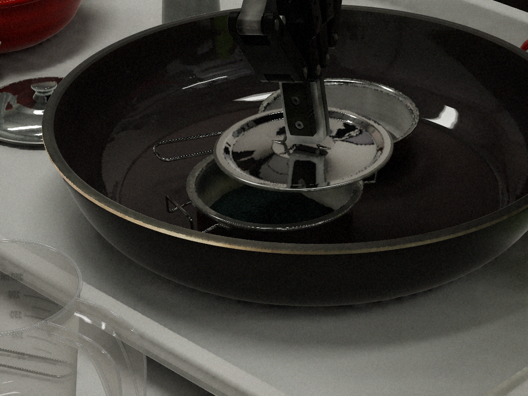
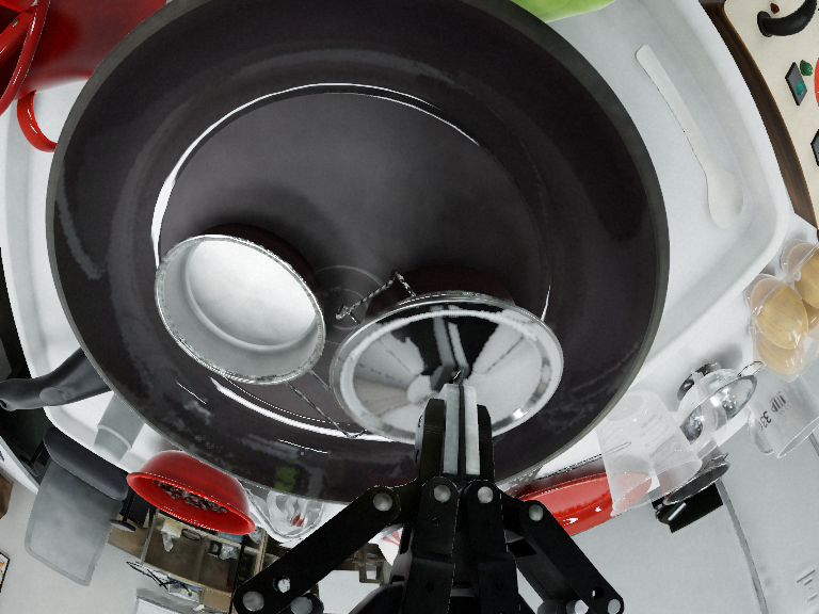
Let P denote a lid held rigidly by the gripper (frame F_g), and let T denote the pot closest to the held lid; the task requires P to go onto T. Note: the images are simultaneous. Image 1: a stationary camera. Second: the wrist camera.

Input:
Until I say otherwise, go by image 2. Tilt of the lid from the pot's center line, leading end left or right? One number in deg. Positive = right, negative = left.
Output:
1

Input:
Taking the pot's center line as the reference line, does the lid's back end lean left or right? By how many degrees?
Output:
1° left

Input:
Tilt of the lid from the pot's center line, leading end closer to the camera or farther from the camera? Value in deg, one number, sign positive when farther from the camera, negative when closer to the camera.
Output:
-2

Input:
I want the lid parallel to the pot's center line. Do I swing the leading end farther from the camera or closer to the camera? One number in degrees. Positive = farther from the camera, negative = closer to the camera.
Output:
2

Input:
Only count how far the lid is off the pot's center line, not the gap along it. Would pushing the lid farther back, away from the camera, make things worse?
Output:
No

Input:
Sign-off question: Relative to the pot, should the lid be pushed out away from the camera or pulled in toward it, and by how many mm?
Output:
Out away from the camera, 16.0 mm
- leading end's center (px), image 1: (303, 151)
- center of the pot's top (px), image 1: (274, 182)
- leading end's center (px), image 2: (448, 385)
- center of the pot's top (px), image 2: (446, 375)
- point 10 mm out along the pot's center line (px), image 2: (447, 390)
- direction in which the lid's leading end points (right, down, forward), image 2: [0.00, -0.64, 0.77]
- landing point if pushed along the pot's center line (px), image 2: (444, 352)
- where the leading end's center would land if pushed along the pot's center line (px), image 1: (303, 182)
